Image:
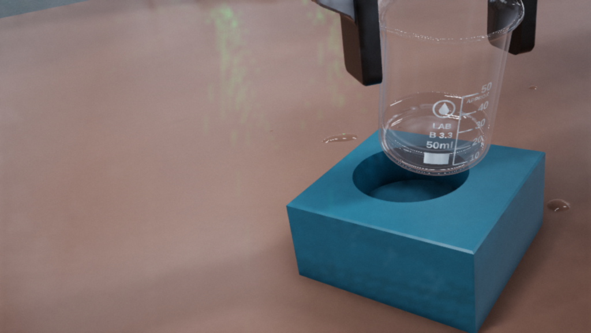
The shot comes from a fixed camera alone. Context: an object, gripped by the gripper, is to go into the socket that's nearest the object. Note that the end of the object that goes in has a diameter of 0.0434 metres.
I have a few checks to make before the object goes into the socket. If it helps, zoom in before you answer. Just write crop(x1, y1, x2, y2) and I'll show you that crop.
crop(250, 0, 580, 330)
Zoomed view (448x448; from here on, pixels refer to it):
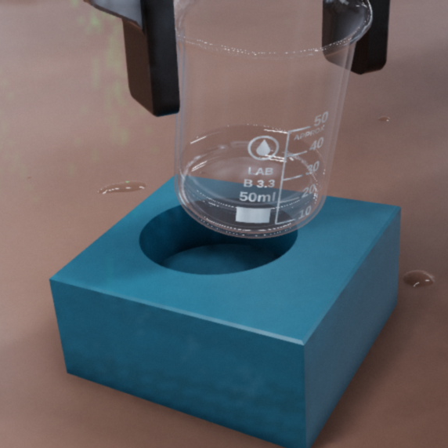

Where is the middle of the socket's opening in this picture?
(216, 233)

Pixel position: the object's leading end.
(247, 195)

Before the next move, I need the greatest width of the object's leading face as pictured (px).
140 px

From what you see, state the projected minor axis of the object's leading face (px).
87 px

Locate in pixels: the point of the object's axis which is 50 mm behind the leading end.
(264, 43)

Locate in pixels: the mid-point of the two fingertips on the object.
(255, 95)

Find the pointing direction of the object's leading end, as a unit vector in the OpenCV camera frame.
[0.07, 0.74, 0.66]

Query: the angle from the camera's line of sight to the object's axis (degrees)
51°

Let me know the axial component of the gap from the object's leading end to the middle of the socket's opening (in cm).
0.5 cm

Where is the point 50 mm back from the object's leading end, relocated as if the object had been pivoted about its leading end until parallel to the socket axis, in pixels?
(238, 27)

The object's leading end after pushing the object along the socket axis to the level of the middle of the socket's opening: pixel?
(248, 211)

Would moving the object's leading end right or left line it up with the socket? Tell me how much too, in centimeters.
Left, 0.9 cm

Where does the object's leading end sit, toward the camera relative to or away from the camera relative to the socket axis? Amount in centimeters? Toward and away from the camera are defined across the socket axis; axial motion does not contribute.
Away, 1.2 cm

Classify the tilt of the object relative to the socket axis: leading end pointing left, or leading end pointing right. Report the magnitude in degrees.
Left, 7°

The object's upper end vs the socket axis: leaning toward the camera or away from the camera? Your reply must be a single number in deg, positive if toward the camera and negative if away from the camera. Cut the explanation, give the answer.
13

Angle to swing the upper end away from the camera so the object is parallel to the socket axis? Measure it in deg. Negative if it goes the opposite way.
13

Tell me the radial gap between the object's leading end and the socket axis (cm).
1.6 cm
